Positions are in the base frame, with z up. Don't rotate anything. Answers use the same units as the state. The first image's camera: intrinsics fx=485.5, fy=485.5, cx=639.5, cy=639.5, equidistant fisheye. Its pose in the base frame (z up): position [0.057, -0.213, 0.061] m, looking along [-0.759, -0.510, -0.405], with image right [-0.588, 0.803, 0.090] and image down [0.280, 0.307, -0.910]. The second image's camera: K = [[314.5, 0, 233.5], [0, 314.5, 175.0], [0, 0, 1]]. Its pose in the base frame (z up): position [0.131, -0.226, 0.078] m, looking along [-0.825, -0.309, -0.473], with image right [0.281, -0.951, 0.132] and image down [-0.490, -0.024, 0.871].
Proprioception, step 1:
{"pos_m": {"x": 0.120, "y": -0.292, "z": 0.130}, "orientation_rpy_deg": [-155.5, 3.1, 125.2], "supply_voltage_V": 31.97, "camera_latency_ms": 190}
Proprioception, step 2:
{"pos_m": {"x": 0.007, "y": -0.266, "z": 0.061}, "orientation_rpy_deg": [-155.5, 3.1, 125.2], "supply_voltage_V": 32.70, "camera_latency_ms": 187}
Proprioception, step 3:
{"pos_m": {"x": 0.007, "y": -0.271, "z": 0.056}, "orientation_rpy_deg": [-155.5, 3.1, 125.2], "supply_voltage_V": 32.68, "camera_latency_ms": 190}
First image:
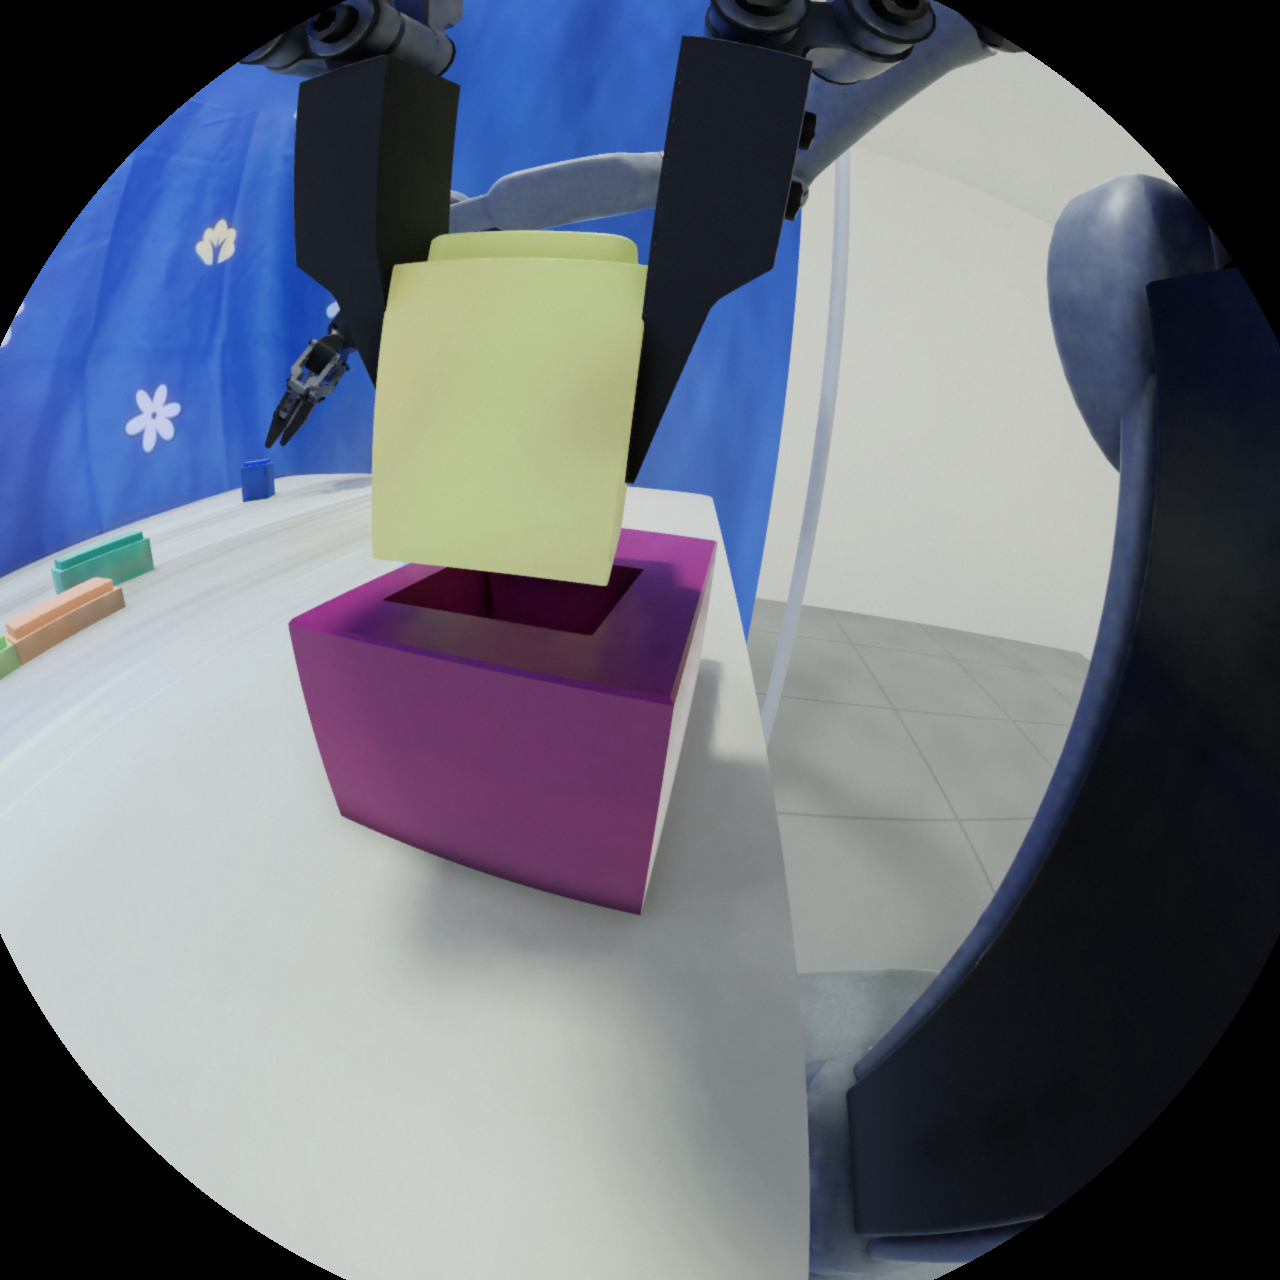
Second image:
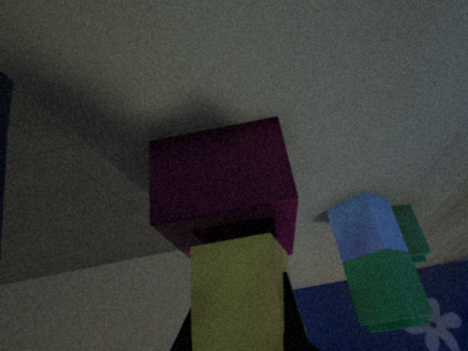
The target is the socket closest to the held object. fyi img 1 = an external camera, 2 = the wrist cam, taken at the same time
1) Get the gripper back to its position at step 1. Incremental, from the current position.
{"x": 0.113, "y": -0.021, "z": 0.074}
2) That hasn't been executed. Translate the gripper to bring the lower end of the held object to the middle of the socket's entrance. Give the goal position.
{"x": 0.005, "y": -0.271, "z": 0.049}
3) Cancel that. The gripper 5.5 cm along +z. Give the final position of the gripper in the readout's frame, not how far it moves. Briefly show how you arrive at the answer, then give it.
Now at {"x": 0.007, "y": -0.271, "z": 0.056}
Move by {"x": 0.000, "y": 0.000, "z": 0.055}
x: 0.007 + 0.000 = 0.007
y: -0.271 + 0.000 = -0.271
z: 0.056 + 0.055 = 0.111
Answer: {"x": 0.007, "y": -0.271, "z": 0.111}
